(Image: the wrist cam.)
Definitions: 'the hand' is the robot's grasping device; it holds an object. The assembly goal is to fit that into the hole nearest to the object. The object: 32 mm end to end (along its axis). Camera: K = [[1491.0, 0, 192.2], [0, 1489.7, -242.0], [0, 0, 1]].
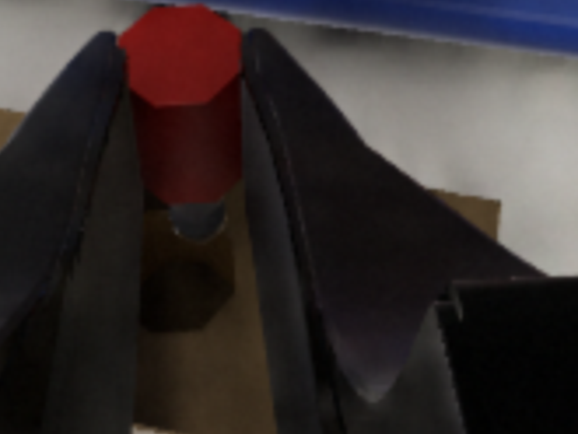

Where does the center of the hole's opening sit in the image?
(173, 269)
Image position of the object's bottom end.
(200, 235)
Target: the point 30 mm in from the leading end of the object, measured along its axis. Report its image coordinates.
(180, 62)
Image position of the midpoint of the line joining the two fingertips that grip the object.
(177, 18)
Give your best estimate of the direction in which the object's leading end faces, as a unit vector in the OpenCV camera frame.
[0.07, 0.76, 0.65]
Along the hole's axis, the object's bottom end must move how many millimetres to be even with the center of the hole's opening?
0.8 mm
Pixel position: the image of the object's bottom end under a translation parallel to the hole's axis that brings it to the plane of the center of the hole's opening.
(201, 237)
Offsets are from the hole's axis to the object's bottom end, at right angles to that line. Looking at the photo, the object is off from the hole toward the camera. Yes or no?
No
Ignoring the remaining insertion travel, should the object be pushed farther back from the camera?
No.
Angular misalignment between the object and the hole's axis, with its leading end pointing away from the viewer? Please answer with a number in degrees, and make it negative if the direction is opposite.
-13.4
